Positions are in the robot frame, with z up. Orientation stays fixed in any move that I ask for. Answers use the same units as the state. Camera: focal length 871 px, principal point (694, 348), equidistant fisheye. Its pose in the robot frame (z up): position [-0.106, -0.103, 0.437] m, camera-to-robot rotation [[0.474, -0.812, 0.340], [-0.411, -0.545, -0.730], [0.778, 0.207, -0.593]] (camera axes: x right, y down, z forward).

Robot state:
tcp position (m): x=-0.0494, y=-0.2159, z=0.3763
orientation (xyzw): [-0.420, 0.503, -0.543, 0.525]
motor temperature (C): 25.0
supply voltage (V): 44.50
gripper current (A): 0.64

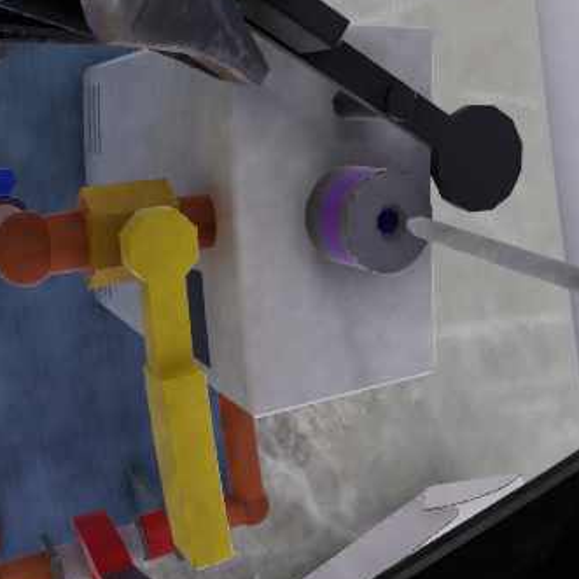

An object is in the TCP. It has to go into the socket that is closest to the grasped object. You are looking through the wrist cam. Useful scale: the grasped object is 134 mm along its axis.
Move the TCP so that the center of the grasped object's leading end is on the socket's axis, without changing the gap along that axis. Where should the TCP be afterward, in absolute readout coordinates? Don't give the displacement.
x=-0.0470, y=-0.2211, z=0.3763

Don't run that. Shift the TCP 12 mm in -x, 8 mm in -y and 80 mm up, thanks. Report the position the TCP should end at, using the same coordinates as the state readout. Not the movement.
x=-0.0614, y=-0.2239, z=0.4563
